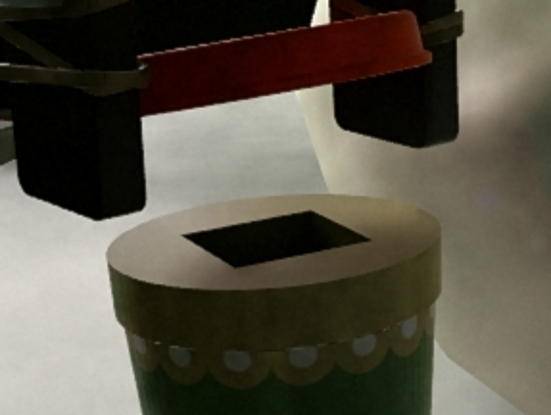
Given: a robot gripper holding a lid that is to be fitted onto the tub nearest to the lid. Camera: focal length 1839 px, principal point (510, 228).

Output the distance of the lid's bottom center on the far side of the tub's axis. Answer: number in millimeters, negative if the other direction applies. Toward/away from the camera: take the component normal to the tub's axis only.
3.8

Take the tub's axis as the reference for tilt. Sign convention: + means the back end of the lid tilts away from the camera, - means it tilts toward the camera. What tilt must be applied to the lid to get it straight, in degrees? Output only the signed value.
-10.2

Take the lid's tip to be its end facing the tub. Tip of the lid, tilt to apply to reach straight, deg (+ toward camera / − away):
-10.2°

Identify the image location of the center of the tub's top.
(274, 236)

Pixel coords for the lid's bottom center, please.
(248, 93)

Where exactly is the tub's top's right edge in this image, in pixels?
(440, 221)

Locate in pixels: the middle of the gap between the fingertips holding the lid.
(247, 185)

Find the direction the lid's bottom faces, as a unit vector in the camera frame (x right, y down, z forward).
[0.17, 0.98, 0.12]

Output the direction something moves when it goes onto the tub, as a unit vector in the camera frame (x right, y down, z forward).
[0.05, 0.96, 0.29]

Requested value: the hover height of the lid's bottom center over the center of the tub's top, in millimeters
19.7

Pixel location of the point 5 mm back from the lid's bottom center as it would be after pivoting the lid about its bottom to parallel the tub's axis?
(244, 58)

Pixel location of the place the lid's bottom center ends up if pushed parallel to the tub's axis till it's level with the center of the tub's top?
(260, 230)
